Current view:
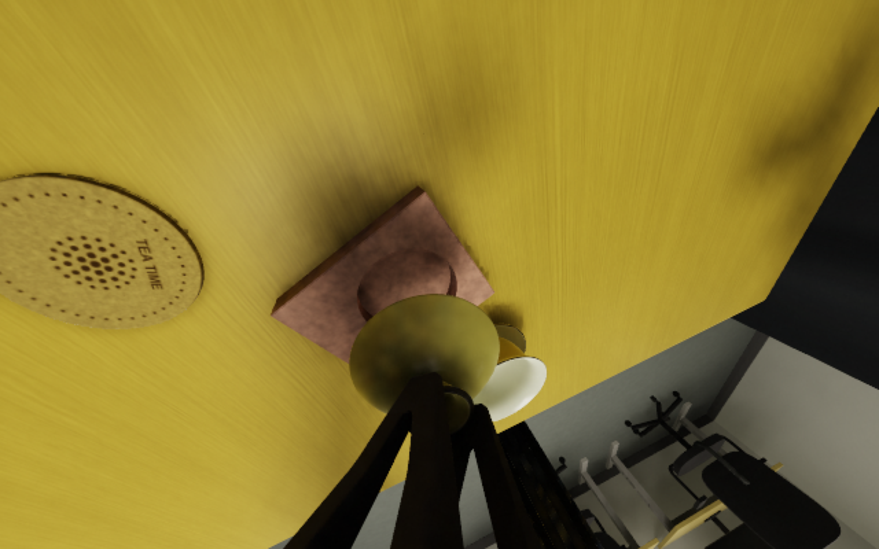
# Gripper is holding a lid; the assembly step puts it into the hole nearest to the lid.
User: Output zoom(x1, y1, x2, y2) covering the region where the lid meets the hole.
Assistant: zoom(250, 140, 570, 460)
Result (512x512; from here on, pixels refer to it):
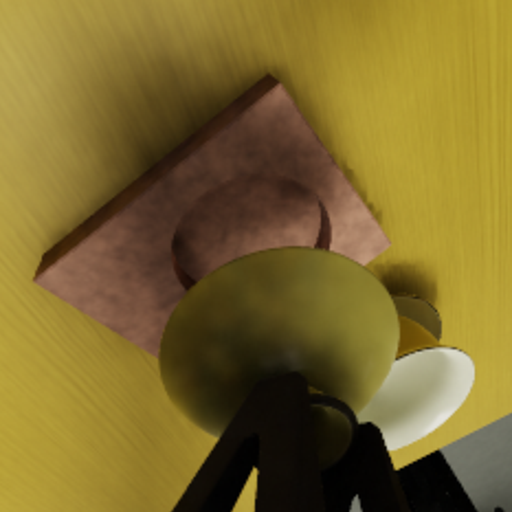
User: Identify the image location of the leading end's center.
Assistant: (284, 352)
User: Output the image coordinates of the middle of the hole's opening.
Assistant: (255, 248)
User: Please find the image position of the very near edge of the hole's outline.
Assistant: (230, 179)
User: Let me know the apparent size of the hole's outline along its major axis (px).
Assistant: 164 px
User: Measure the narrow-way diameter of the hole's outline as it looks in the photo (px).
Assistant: 133 px
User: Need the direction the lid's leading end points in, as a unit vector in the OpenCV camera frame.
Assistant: [-0.19, -0.37, 0.91]
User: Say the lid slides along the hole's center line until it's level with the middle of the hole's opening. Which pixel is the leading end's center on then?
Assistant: (241, 231)
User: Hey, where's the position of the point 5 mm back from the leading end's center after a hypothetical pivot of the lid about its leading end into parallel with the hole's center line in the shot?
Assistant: (289, 364)
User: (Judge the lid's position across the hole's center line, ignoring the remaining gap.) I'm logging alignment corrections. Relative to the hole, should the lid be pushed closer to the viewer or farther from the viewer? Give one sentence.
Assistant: It should be pushed farther from the viewer.
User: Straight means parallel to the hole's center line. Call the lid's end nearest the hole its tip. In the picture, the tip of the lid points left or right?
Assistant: right
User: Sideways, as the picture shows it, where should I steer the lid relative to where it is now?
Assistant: Further right
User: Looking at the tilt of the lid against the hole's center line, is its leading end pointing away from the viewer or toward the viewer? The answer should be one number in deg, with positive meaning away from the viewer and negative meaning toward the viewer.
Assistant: +7.9
